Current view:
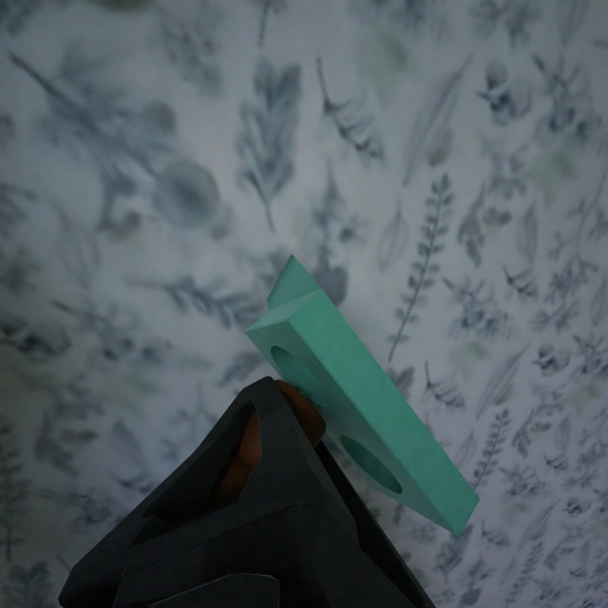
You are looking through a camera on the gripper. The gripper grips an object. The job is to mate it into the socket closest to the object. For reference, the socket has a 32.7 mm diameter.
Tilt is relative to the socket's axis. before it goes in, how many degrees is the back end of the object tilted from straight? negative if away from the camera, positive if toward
-2.4°
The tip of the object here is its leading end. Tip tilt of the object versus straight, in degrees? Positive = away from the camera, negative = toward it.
-2.4°
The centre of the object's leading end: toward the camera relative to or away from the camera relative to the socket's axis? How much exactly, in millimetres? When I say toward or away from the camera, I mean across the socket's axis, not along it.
away, 12.6 mm
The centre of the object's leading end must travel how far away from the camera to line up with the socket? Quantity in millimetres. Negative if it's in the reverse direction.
-12.6
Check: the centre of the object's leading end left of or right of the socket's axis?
right
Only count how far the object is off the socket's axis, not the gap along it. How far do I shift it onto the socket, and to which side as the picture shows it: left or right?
8.4 mm to the left
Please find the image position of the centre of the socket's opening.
(298, 376)
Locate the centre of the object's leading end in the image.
(301, 402)
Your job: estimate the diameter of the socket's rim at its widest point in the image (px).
82 px
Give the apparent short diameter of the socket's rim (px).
22 px
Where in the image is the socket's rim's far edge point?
(292, 384)
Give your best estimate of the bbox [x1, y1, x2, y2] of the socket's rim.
[270, 345, 329, 406]
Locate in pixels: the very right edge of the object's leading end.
(327, 428)
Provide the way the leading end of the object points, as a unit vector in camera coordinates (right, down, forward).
[0.67, -0.64, 0.38]
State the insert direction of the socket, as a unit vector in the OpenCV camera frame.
[0.68, -0.60, 0.41]
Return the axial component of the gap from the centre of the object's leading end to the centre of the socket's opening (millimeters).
3.8 mm
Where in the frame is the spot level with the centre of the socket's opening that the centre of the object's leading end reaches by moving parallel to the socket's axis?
(307, 396)
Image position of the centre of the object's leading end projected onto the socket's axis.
(292, 383)
